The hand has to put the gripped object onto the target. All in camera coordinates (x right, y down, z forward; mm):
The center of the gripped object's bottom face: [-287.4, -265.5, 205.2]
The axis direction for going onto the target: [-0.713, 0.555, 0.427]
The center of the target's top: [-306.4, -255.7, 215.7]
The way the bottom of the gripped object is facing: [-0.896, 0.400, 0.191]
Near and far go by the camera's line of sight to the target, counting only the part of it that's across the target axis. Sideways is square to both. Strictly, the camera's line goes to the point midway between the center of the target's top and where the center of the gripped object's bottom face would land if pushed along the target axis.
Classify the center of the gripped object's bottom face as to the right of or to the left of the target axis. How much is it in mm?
1.0 mm right

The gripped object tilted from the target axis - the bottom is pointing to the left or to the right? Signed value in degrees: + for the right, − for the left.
-18

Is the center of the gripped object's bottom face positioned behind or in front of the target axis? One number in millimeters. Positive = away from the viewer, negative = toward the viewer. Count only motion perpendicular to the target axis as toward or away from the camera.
-3.8
